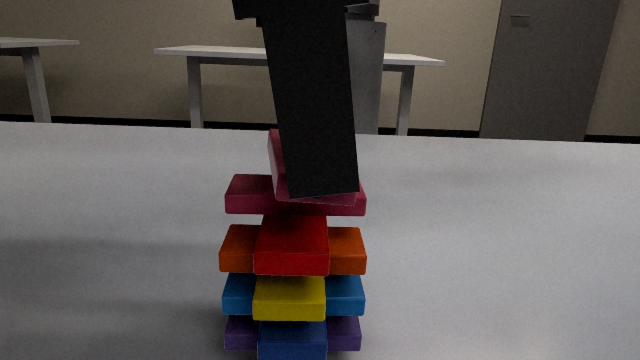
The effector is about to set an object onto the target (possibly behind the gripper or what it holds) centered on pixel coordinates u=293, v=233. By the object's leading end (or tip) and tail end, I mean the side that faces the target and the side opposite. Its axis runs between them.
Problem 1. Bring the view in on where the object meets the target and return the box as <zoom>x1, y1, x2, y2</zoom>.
<zoom>200, 110, 380, 290</zoom>
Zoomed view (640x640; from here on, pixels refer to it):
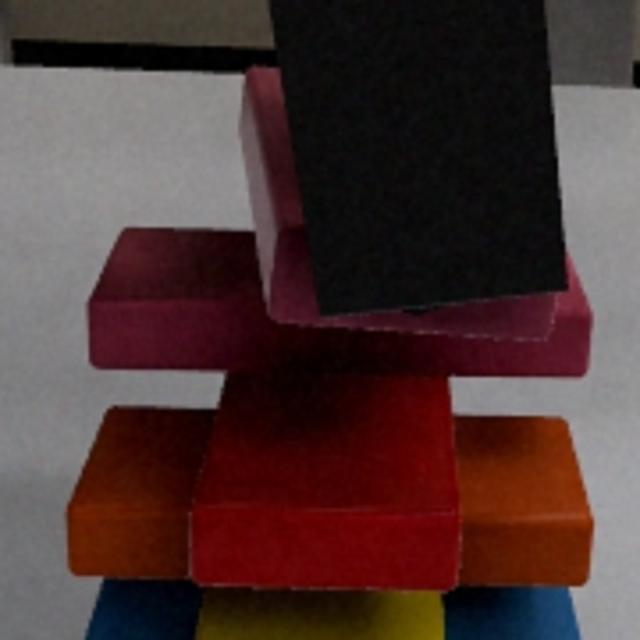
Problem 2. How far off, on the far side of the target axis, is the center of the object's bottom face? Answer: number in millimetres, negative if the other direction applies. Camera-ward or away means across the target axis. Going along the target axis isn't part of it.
8.2
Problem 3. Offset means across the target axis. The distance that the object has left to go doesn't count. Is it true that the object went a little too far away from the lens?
Yes
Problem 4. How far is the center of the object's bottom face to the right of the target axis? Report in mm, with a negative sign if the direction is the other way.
2.6
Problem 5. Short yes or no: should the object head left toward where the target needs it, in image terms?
Yes
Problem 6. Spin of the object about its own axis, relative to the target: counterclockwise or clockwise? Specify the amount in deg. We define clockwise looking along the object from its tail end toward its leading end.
counterclockwise, 9°
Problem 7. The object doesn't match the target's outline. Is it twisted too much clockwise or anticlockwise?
anticlockwise
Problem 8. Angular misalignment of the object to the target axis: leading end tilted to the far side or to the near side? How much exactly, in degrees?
far side, 1°
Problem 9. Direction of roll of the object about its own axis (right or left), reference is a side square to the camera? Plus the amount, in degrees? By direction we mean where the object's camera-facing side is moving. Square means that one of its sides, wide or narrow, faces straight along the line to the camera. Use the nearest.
right, 10°
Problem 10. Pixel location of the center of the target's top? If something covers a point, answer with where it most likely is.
(332, 439)
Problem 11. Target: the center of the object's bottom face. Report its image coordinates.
(370, 224)
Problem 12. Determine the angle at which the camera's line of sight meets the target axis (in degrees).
63°
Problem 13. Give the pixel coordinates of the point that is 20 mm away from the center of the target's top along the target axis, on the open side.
(337, 196)
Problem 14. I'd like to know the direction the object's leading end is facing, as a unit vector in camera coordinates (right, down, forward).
[-0.15, 0.93, 0.34]
